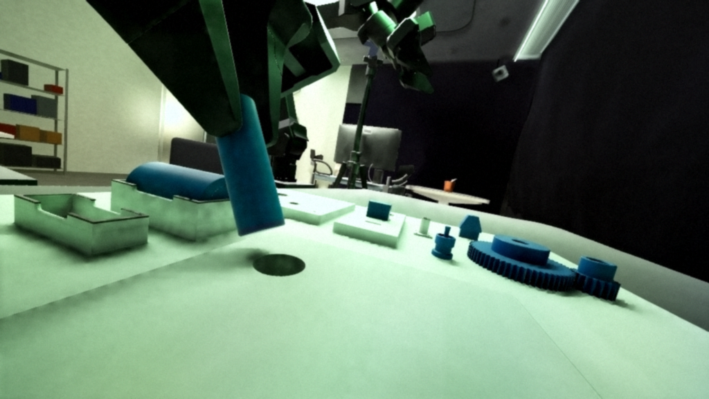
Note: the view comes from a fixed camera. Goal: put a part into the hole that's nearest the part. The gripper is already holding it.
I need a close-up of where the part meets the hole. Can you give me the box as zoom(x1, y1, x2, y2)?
zoom(180, 120, 380, 320)
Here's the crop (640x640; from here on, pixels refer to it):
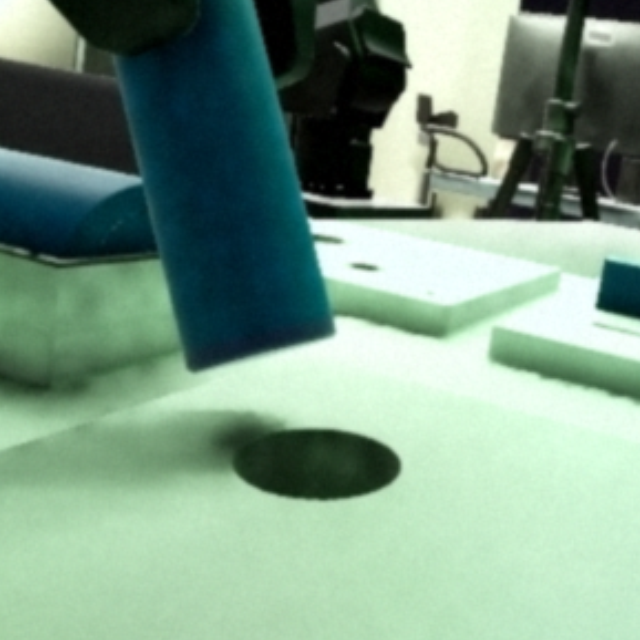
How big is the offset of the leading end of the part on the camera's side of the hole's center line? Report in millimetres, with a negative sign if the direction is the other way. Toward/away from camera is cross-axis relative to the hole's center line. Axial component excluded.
-9.2
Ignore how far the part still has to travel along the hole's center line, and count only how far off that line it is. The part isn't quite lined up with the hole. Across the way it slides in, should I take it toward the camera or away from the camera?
toward
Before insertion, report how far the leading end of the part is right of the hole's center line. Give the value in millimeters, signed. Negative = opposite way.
-7.0
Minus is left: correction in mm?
7.0 mm
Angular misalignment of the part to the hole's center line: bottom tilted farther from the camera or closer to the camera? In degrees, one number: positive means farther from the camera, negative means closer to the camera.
-18.7
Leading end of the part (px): (265, 354)
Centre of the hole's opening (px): (320, 459)
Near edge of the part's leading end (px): (253, 355)
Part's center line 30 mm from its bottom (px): (205, 103)
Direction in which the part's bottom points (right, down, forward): [0.26, 0.96, -0.07]
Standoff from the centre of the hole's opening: 8.1 mm
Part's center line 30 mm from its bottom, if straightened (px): (300, 88)
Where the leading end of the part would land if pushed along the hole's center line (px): (257, 422)
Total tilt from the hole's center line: 27.2°
